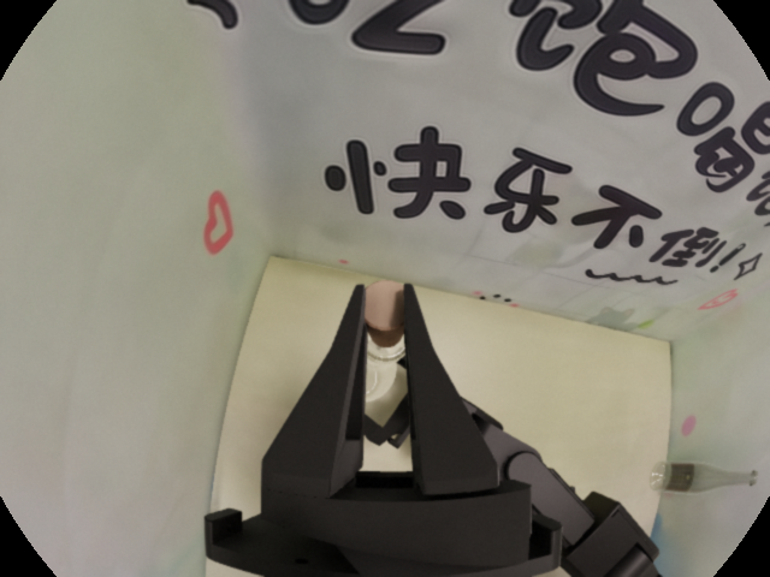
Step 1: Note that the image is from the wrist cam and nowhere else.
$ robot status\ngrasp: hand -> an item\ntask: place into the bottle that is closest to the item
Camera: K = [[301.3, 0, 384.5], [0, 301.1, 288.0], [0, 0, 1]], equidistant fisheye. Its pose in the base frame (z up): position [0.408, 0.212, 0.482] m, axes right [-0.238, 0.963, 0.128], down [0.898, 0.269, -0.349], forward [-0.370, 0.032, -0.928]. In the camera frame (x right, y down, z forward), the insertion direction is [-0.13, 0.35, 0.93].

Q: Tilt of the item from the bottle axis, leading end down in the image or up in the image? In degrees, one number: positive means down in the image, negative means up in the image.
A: +8.4

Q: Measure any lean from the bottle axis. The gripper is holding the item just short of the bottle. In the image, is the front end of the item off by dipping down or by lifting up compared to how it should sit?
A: down

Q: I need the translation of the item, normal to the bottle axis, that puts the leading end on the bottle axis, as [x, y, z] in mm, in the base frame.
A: [0.3, 0.3, 0.0]

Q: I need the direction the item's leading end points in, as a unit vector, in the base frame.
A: [0.11, 0.16, -0.98]

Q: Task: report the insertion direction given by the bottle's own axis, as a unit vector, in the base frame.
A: [0.00, 0.00, -1.00]

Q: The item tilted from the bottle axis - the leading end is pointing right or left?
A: Right

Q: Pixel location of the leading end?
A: (386, 332)

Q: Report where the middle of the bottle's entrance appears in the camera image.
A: (385, 334)

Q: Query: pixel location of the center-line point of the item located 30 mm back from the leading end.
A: (386, 306)

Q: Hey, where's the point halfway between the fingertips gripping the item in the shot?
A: (384, 290)

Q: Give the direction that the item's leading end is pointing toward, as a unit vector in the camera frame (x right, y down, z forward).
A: [0.01, 0.49, 0.87]

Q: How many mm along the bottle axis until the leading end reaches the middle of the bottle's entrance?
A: Unclear when looking along the axis: probably 0 to 5 mm. A side view would settle it.

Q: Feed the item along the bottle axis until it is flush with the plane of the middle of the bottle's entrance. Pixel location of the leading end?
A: (385, 333)
